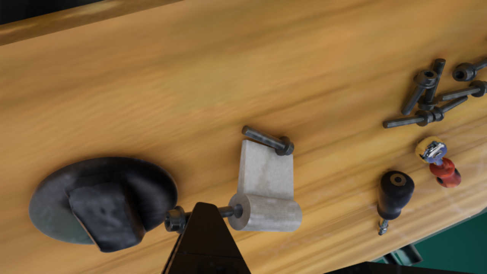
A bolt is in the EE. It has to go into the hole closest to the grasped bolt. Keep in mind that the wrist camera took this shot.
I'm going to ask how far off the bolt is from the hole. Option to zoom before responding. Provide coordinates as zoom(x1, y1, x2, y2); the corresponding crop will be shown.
zoom(200, 160, 300, 260)
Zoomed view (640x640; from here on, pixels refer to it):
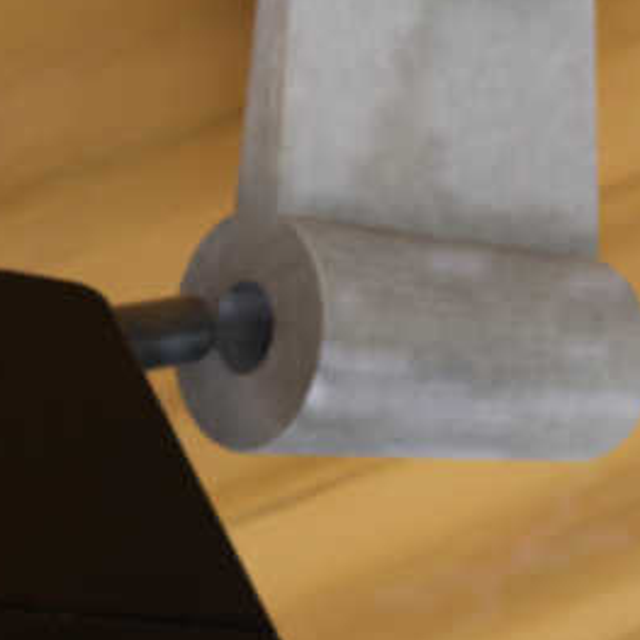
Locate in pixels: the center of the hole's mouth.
(244, 327)
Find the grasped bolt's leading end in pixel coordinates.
(197, 326)
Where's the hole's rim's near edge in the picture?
(274, 329)
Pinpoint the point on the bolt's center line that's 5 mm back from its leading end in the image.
(149, 334)
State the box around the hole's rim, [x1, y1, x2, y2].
[214, 280, 274, 375]
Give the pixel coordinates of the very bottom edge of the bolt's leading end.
(199, 361)
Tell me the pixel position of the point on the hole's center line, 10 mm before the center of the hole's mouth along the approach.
(151, 319)
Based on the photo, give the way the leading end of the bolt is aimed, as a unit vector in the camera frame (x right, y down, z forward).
[0.78, 0.04, 0.62]
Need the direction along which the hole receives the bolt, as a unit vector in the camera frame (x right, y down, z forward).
[0.75, 0.24, 0.61]
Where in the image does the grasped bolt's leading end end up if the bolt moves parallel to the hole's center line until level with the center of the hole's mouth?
(215, 328)
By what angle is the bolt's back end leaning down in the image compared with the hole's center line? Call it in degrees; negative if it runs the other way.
11
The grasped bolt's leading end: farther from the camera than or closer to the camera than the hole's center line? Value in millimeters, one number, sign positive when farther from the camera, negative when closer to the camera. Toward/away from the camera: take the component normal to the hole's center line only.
4
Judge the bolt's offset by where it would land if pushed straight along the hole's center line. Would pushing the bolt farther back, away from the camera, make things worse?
Yes
